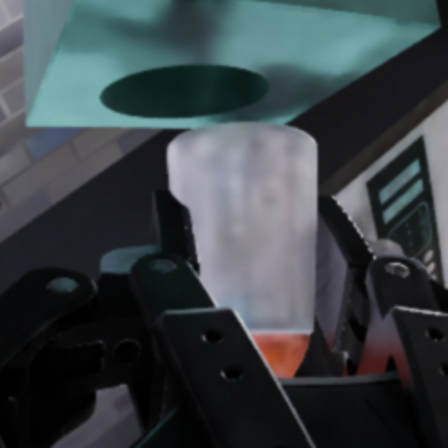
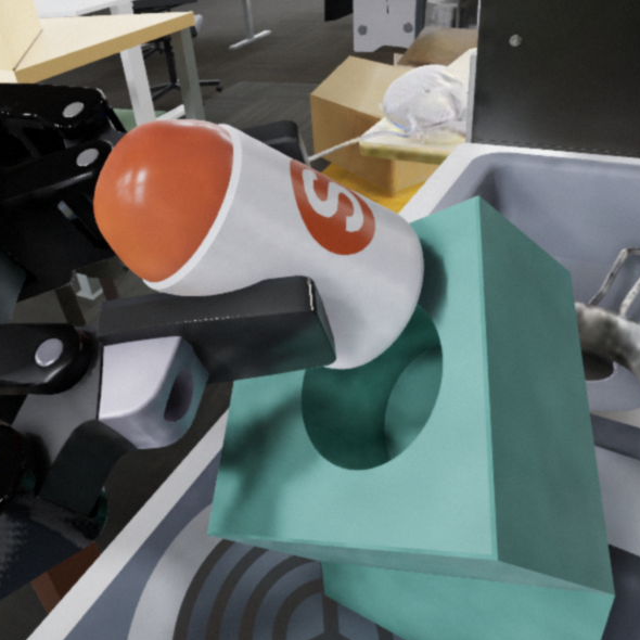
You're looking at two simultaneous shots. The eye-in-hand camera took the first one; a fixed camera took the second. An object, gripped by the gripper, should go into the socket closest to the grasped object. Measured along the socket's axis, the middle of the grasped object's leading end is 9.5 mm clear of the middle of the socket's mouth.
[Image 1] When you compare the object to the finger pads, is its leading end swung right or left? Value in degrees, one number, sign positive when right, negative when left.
0

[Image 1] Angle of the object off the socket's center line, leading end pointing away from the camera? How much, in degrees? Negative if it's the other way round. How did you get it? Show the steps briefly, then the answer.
If it were straight, the object would be seen about 76° from end-on
It's seen about 74° from end-on
Its tail end leans 76 - 74 = 2° towards the camera, so its leading end points away from the camera
So: 2

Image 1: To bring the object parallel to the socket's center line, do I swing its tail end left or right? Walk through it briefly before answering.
Leading end at x=241, y=141
30 mm back along its center line: x=245, y=266
If it were straight, that would be at x=251, y=267
The difference has a component of 6.7 px left
At about 4.27 px/mm, that's 6.7 / 4.27 = 1.6 mm
Its tail end leans asin(1.6 / 30) = 3° that way, so its leading end points right
So: Right

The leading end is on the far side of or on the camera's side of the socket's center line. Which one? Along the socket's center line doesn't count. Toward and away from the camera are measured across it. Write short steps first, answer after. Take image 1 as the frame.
Image 1: leading end at x=241, y=141, socket at x=184, y=94
Image 2: leading end at x=358, y=289, socket at x=364, y=376
Let g be the gap along the axis, d the offset away from image 1's camera, and s the offset to the right in image 1
s ≈ 12.3 mm
In image 1 it looks 12.3 mm out along the axis: 0.95 g + 0.31 d - 0.01 s = 12.3
In image 2 it looks -16.2 mm across the axis (down is positive): -0.76 d - 0.65 s = -16.2
Solving: g = 9.6 mm, d = 10.8 mm
So: Far side
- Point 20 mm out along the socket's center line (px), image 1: x=191, y=179
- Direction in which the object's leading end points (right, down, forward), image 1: [0.01, -0.99, 0.12]
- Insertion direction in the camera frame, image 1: [-0.05, -0.99, 0.09]
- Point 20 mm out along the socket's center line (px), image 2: x=298, y=344
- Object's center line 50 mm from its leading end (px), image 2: x=161, y=192
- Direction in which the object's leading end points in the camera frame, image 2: [0.77, 0.37, 0.52]
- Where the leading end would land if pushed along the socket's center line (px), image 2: x=387, y=306
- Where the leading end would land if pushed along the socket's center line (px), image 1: x=238, y=104

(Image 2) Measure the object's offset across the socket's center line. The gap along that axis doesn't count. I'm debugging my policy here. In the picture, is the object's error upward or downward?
Upward
